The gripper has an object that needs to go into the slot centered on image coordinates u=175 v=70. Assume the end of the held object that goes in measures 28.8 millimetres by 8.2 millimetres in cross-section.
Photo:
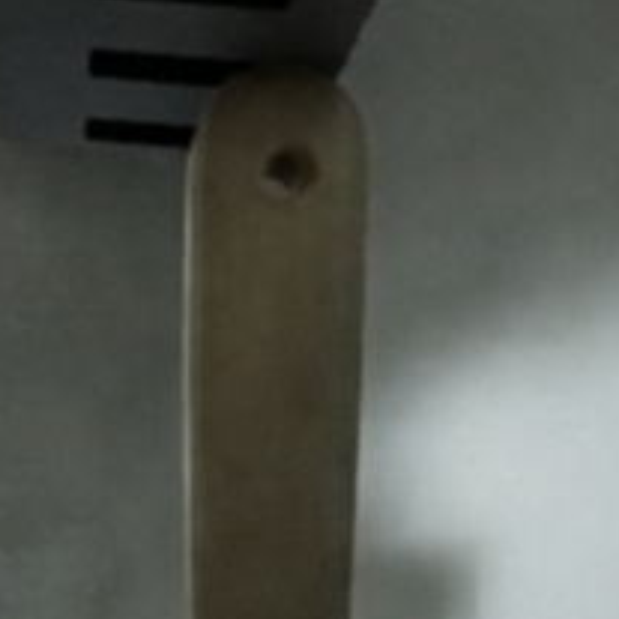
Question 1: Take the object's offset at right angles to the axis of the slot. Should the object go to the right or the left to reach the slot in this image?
The left
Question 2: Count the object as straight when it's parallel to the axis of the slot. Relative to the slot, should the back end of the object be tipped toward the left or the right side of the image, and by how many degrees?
Toward the left side, 3 degrees
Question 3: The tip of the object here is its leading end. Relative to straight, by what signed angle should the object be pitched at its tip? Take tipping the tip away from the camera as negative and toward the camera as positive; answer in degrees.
+2°
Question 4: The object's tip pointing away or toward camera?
away
